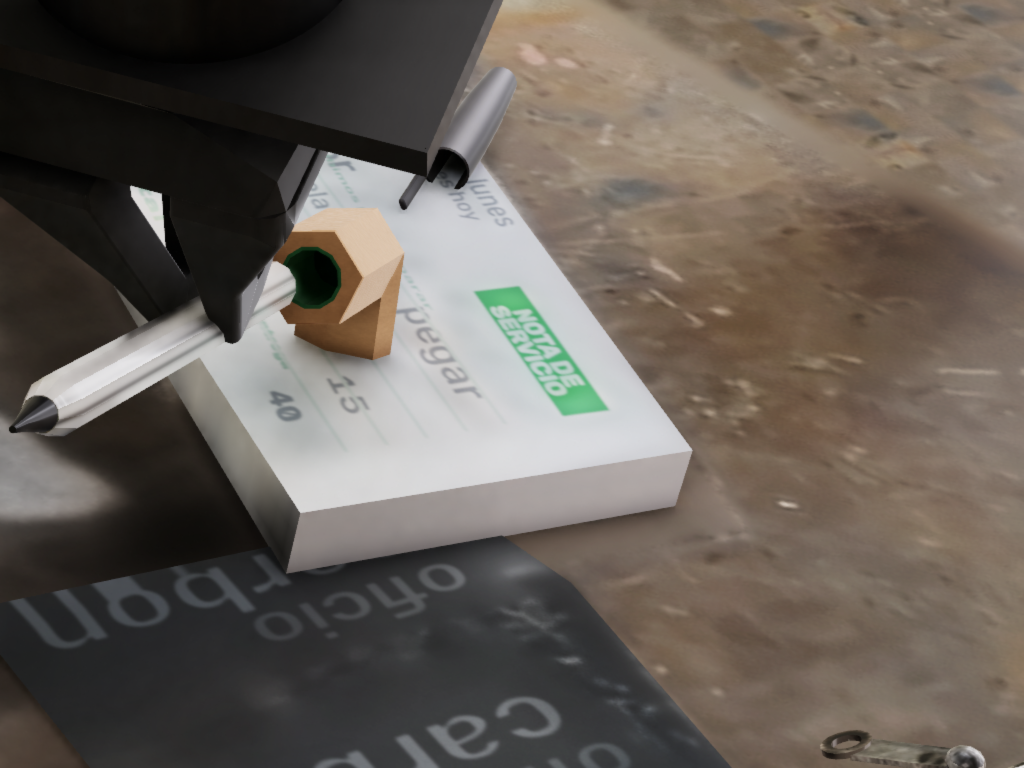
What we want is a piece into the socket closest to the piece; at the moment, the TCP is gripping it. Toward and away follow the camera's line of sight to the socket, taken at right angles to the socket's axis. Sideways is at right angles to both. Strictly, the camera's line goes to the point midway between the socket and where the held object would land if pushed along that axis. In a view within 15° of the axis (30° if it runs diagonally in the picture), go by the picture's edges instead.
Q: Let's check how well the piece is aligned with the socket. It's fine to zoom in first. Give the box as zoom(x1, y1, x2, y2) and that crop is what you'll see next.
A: zoom(190, 190, 400, 400)
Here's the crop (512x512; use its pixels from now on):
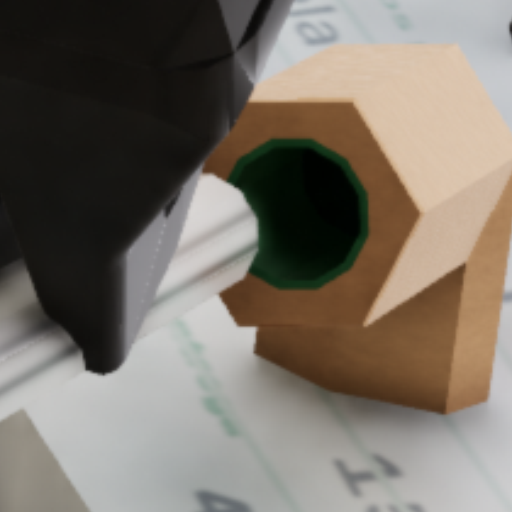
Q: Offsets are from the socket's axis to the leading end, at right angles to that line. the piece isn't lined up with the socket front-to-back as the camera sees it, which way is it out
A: back, away from the camera
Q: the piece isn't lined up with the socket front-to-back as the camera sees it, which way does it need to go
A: forward, toward the camera
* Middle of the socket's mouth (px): (294, 213)
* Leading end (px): (199, 234)
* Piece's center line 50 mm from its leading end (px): (23, 331)
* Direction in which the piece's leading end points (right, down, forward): [0.20, -0.17, 0.96]
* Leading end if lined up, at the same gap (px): (269, 228)
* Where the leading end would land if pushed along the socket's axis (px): (224, 220)
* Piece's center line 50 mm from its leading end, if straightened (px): (21, 334)
